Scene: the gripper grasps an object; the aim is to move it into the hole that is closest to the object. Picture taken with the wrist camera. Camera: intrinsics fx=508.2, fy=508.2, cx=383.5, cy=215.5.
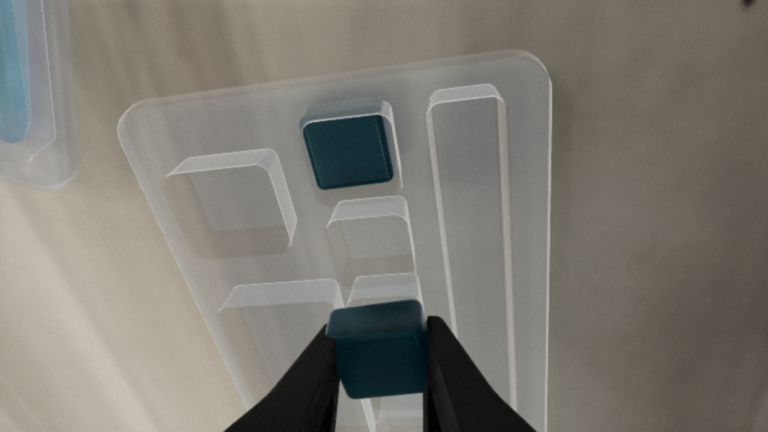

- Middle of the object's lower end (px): [384, 333]
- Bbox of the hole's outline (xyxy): [322, 214, 417, 289]
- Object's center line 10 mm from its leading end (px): [381, 368]
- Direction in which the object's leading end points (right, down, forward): [0.06, -0.54, 0.84]
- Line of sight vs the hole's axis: 38°
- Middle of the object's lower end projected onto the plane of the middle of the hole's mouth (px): [392, 255]
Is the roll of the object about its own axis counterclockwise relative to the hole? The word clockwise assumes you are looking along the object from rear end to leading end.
Yes
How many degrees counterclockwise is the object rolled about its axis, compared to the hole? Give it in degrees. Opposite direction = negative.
+4
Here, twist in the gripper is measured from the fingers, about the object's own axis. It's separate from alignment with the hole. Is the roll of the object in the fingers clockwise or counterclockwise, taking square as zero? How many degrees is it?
Counterclockwise, 15°
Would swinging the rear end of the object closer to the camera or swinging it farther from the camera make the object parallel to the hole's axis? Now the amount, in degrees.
0°
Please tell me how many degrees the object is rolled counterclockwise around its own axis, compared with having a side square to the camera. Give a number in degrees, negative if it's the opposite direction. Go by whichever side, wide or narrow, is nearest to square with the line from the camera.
+17
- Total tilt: 1°
